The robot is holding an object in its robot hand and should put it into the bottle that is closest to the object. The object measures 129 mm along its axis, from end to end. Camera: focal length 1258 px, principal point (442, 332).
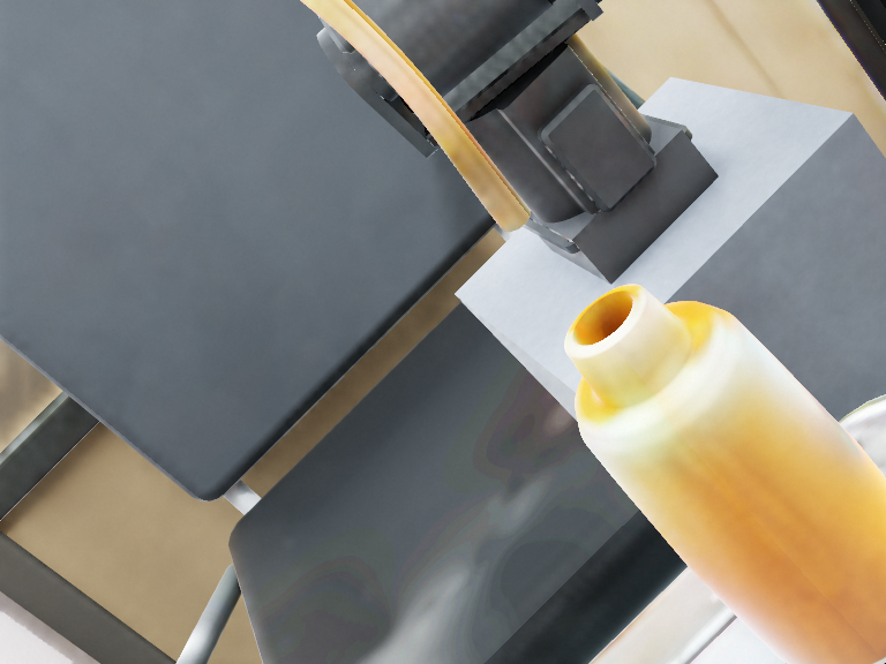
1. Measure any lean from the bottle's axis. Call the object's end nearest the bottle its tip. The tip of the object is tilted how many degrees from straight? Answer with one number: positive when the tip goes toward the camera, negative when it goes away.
-9°
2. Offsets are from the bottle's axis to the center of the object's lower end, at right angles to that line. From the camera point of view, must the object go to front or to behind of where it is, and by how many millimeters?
To front, 2.6 mm
